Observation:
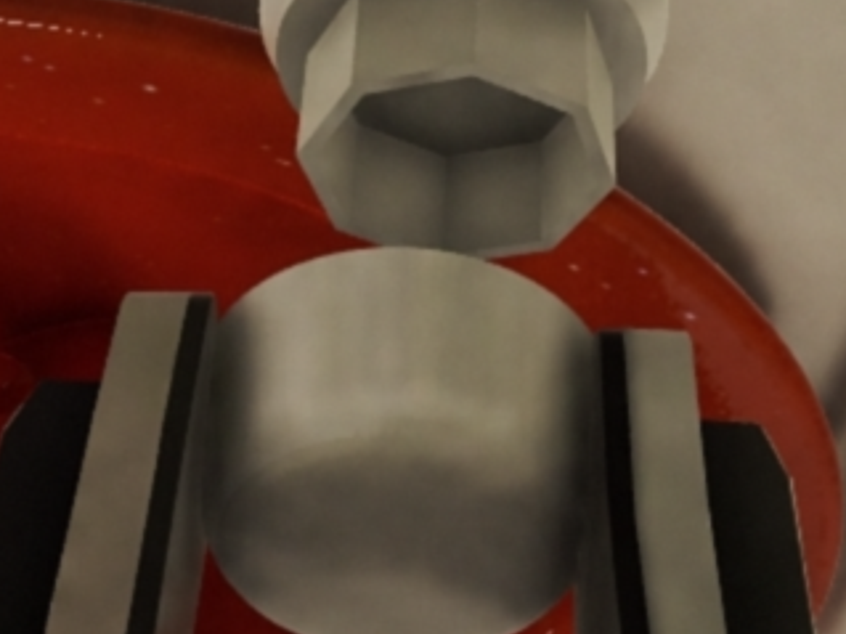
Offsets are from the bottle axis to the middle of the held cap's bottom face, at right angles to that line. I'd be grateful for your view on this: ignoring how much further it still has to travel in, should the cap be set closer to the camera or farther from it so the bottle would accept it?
closer
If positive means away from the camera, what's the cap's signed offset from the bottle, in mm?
+6.3 mm
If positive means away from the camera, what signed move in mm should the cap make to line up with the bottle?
-6.3 mm
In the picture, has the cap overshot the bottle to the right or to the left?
It has overshot to the left.
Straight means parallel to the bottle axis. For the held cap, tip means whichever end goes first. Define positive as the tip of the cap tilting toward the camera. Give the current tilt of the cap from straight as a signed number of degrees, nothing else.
-9
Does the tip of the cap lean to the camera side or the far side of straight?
It leans to the far side, by 9°.
